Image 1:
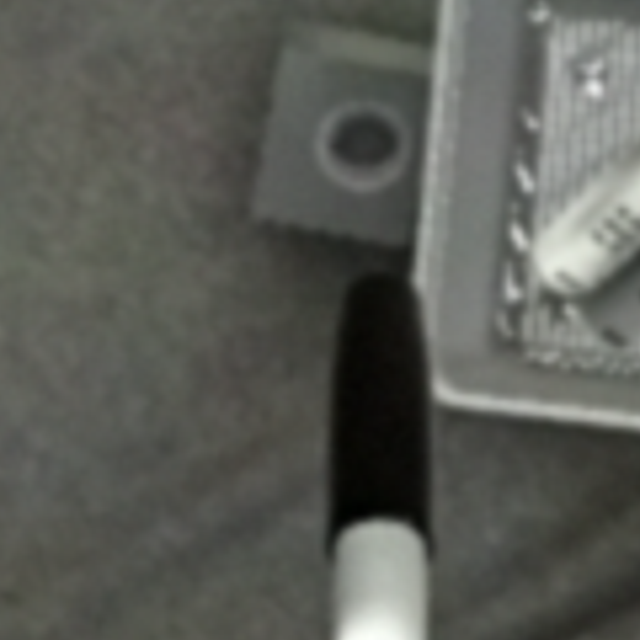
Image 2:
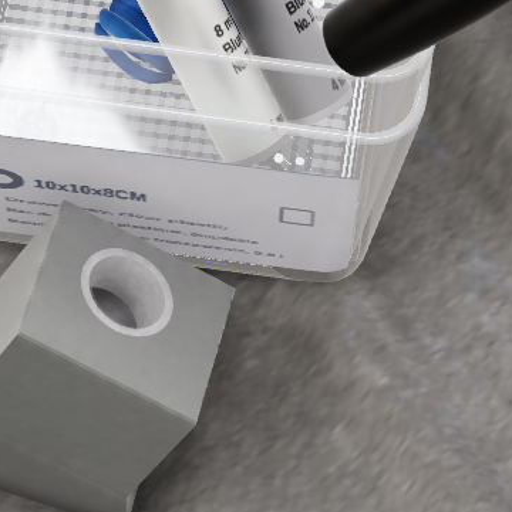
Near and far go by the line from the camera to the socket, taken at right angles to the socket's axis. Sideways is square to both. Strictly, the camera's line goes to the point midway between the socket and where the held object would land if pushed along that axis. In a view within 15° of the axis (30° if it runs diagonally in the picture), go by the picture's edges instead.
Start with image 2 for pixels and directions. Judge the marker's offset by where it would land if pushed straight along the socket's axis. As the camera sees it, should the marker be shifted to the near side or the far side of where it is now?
the near side

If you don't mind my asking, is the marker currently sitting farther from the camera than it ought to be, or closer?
farther

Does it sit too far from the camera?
Yes.

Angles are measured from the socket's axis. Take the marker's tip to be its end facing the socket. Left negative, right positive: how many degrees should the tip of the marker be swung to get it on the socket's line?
16°

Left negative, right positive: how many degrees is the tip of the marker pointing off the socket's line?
-16°
